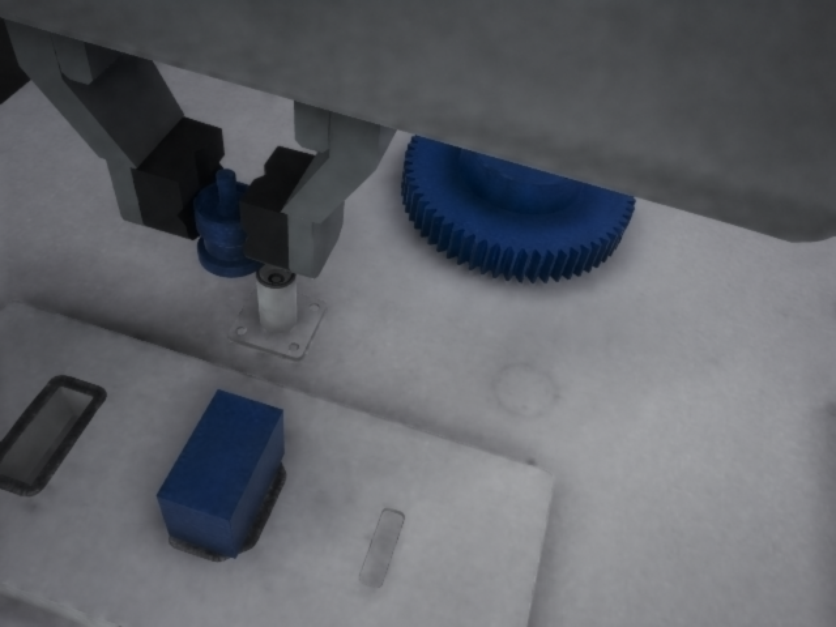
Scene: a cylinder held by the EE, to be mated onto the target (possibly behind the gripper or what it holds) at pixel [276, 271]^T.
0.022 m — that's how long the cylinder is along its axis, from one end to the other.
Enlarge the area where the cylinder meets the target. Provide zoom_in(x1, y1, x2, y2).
zoom_in(140, 150, 350, 360)
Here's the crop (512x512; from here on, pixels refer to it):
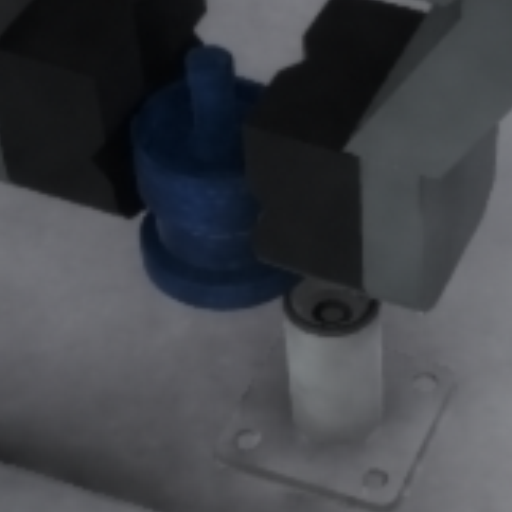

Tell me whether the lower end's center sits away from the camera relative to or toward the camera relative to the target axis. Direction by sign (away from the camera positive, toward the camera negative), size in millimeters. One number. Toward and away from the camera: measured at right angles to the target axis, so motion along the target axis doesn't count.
+5.6

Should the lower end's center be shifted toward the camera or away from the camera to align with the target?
Toward

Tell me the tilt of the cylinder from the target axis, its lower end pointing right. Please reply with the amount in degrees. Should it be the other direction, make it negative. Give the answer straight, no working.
-0.2
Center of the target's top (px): (331, 296)
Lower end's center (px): (229, 254)
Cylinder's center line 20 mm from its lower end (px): (210, 77)
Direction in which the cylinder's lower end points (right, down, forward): [-0.12, 0.63, 0.76]

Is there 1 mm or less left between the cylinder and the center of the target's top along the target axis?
Yes
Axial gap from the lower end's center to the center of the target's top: 0.1 mm
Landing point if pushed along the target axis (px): (229, 255)
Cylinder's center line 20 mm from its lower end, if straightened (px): (209, 76)
